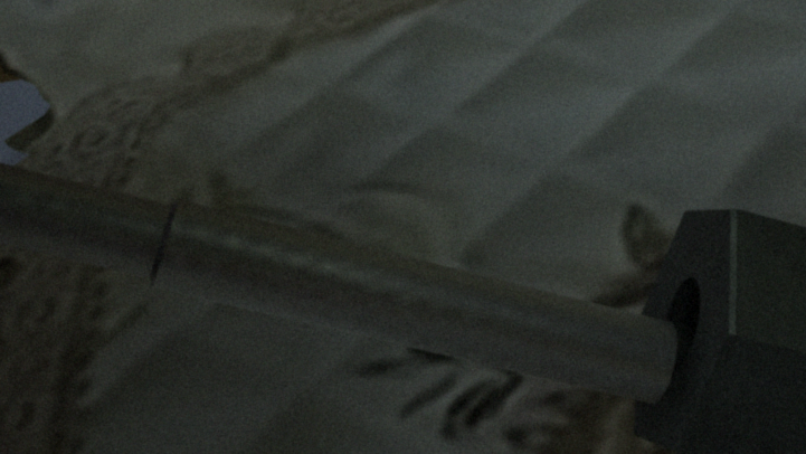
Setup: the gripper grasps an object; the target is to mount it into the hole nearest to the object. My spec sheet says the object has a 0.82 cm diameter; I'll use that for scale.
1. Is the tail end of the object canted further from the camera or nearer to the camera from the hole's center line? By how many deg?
nearer, 0.4°
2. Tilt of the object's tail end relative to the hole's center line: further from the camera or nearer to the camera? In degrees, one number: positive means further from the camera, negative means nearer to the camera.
-0.4
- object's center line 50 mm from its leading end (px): (160, 241)
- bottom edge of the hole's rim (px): (669, 373)
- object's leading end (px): (660, 362)
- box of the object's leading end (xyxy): [645, 322, 677, 403]
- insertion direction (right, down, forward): [0.92, 0.27, 0.27]
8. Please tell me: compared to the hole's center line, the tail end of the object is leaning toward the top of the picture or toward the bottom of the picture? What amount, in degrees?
up, 0.2°
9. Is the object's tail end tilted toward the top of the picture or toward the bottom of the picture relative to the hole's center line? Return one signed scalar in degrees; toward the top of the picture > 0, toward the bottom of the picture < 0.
0.2
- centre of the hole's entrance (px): (680, 324)
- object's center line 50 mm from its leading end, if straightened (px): (159, 243)
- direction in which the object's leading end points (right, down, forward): [0.92, 0.28, 0.28]
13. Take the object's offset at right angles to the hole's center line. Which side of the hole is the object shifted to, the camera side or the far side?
The camera side, 4 mm.
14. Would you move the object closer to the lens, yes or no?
No
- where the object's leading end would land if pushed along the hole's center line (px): (684, 368)
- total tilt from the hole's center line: 0.5°
